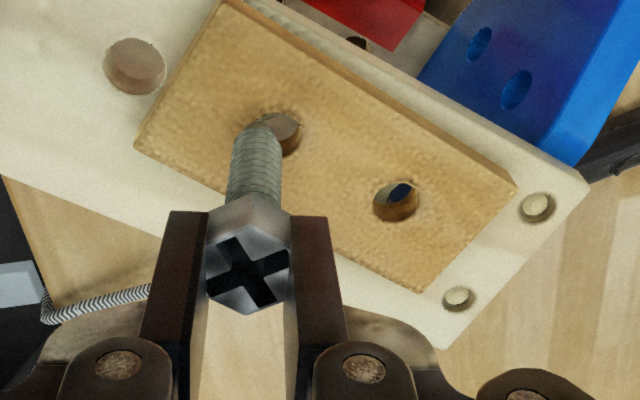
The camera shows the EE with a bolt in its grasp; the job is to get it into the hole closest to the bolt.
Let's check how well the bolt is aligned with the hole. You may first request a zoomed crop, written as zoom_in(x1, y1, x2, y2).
zoom_in(130, 80, 340, 290)
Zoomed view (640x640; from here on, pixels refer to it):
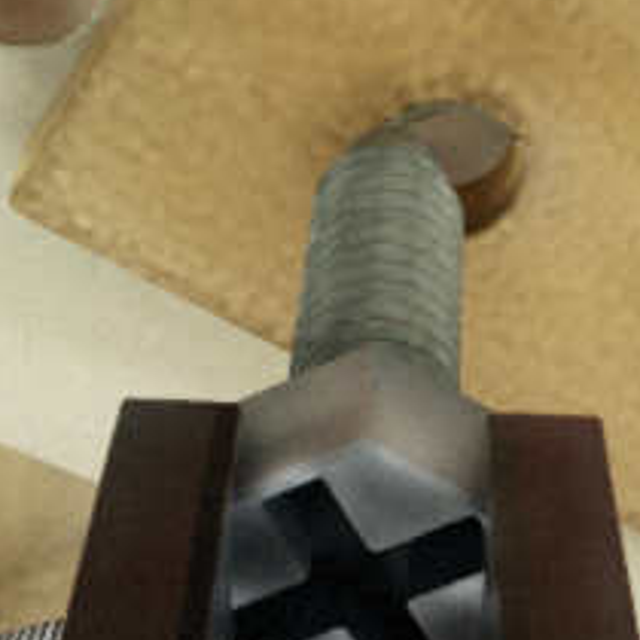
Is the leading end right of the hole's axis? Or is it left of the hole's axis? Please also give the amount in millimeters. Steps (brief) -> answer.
Leading end at (392, 165), hole at (445, 173)
Gap along the axis ≈ 2.6 mm
Pushed straight in, it lands at (391, 149)
Its miss has a component of 52.1 px left
Scale that way ≈ 12.98 px/mm
Offset = 52.1 / 12.98 = 4.0 mm
Answer: 4.0 mm left
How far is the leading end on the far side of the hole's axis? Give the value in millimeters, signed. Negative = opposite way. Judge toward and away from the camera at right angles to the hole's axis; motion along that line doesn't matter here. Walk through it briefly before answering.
Leading end at (392, 165), hole at (445, 173)
Gap along the axis ≈ 2.6 mm
Pushed straight in, it lands at (391, 149)
Its miss has a component of 26.9 px closer to the camera
Scale that way ≈ 11.56 px/mm
Offset = 26.9 / 11.56 = 2.3 mm
Answer: -2.3
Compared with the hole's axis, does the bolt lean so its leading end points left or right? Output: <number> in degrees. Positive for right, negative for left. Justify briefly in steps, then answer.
Leading end at (392, 165)
50 mm back along its center line: (359, 576)
If it were straight, that would be at (409, 577)
The difference has a component of 50.5 px left
At about 17.97 px/mm, that's 50.5 / 17.97 = 2.8 mm
Its rear end leans asin(2.8 / 50) = 3° that way, so its leading end points right
Answer: +3
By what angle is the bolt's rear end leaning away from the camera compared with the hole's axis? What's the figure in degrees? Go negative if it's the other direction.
0
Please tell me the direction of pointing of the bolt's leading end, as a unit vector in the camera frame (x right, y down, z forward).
[-0.04, -0.54, 0.84]
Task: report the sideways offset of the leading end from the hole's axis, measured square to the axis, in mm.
4.6
